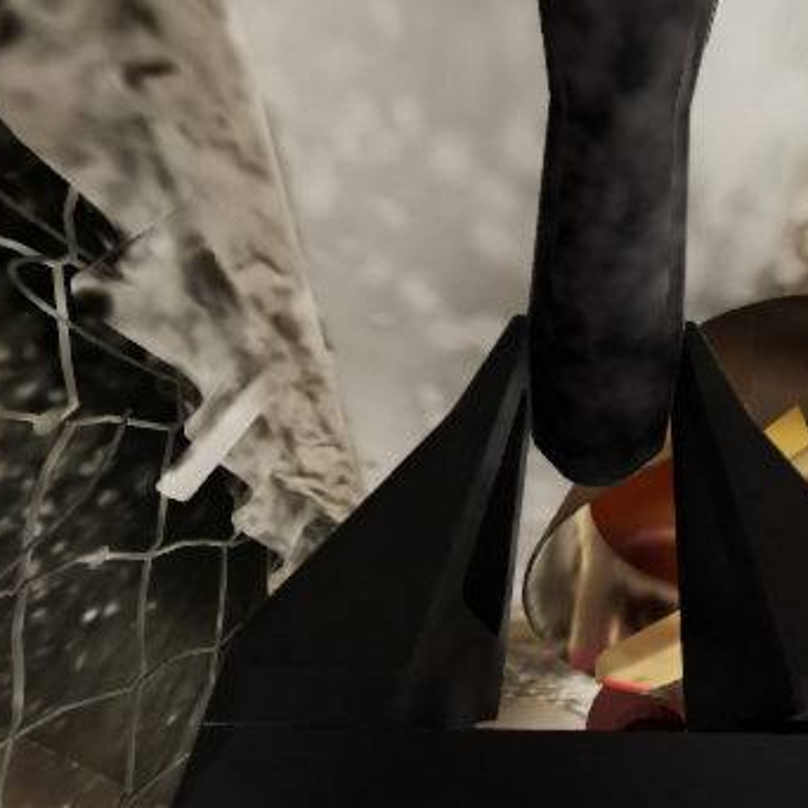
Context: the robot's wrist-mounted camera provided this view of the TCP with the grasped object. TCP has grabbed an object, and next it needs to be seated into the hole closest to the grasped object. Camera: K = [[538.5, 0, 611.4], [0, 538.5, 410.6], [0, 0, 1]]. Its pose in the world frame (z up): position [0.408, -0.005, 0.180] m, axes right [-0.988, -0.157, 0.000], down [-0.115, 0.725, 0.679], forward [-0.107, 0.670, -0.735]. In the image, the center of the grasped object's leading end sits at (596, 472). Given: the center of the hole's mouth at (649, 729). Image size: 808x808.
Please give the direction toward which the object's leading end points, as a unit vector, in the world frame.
[-0.09, 0.99, 0.06]
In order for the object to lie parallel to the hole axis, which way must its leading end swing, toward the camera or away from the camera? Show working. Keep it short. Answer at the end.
If it were straight, the object would be seen about 41° from end-on
It's seen about 44° from end-on
Its rear end leans 44 - 41 = 3° away from the camera, so its leading end points toward the camera
Answer: Away
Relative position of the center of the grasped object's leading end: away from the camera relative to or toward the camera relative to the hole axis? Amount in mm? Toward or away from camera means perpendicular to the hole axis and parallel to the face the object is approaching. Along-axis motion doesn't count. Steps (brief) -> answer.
Leading end at (596, 472), hole at (649, 729)
Gap along the axis ≈ 188.7 mm
Pushed straight in, it lands at (625, 725)
Its miss has a component of 5.9 px away from the camera
Scale that way ≈ 2.28 px/mm
Offset = 5.9 / 2.28 = 2.6 mm
Answer: 2.6 mm away
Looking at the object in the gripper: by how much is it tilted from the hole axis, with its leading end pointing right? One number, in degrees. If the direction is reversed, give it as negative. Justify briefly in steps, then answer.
Leading end at (596, 472)
50 mm back along its center line: (609, 291)
If it were straight, that would be at (576, 298)
The difference has a component of 33.3 px right
At about 5.25 px/mm, that's 33.3 / 5.25 = 6.3 mm
Its rear end leans asin(6.3 / 50) = 7° that way, so its leading end points left
Answer: -7
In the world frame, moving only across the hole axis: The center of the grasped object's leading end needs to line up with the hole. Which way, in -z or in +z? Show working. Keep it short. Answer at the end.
Move right ≈ 11.5 mm, along [-0.98, -0.21, -0.04]
Move away from the camera ≈ -2.6 mm, along [0.04, 0.01, -1.00]
z: 11.5 × -0.04 + -2.6 × -1.0 = 2.1 mm
Answer: +z
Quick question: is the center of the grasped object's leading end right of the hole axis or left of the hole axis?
Left
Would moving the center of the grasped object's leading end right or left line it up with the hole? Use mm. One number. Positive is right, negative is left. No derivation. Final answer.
11.5
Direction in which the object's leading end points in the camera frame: [-0.07, 0.77, 0.63]
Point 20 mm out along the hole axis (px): (649, 715)
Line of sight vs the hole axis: 17°
